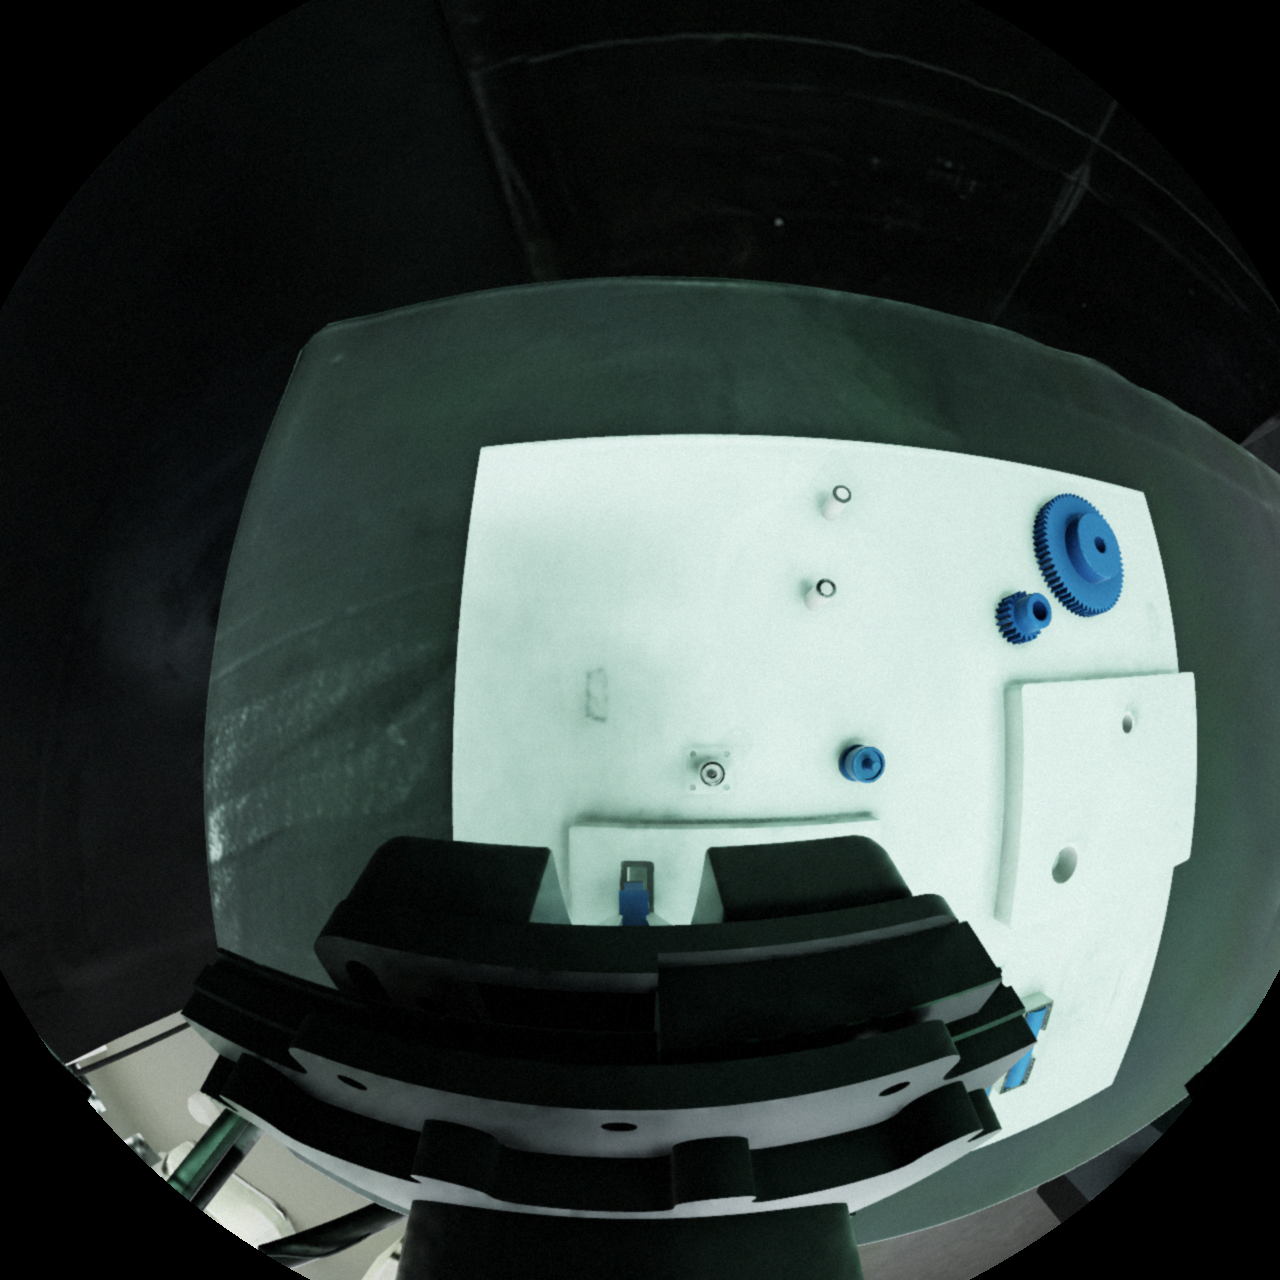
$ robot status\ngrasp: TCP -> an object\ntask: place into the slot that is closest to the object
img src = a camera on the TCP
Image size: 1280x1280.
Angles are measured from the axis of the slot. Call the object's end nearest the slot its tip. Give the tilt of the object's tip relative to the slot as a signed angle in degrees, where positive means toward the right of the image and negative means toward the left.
-7°
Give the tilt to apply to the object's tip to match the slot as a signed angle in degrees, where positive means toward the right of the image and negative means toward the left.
+7°
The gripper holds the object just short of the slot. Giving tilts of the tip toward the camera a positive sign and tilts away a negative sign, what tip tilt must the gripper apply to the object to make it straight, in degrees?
-7°
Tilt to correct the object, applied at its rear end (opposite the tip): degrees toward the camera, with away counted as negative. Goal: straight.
7°
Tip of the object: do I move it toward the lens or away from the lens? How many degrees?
Away from the lens, 7°
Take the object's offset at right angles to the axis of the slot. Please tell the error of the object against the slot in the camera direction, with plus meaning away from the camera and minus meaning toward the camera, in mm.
+1.8 mm
